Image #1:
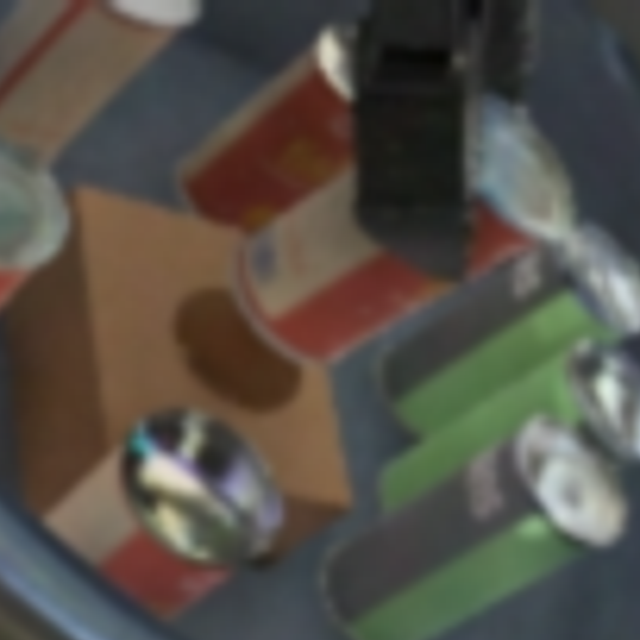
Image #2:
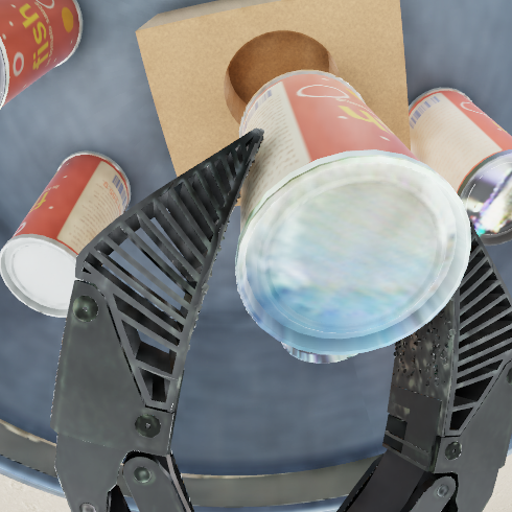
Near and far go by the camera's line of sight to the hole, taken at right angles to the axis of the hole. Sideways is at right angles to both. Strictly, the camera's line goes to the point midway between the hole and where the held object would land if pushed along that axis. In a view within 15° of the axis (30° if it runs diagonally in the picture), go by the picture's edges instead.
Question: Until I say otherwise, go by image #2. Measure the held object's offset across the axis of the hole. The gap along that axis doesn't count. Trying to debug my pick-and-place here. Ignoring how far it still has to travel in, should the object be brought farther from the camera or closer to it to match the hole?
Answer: Closer
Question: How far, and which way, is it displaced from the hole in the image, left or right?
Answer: 5.4 mm right
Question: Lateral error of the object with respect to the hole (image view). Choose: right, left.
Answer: Right
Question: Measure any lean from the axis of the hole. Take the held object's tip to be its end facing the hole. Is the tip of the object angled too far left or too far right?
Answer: Too far left
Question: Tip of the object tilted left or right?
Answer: Left
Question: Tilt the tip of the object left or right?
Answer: Right
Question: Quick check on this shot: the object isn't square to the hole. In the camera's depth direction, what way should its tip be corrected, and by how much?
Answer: Toward the camera, 5°
